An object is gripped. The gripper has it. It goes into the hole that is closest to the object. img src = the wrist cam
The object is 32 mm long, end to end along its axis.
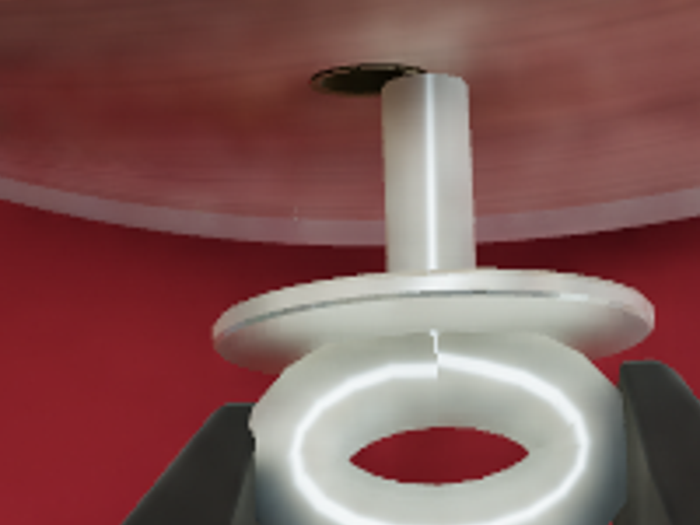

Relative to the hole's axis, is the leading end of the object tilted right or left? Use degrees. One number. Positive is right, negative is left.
+1

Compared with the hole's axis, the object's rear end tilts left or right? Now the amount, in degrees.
1° left

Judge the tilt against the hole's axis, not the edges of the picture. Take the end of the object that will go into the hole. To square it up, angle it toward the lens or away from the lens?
Toward the lens

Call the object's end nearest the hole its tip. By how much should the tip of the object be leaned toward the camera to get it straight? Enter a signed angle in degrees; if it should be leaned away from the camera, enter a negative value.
5°

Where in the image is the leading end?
(424, 87)

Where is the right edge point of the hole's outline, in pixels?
(416, 81)

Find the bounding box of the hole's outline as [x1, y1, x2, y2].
[321, 71, 416, 95]

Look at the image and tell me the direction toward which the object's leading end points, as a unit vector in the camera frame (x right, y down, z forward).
[-0.05, -0.92, 0.40]

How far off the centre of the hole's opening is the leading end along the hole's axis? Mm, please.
1.0 mm

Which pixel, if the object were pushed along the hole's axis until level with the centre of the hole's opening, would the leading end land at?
(423, 73)

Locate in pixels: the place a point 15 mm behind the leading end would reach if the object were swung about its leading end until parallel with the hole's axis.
(436, 319)
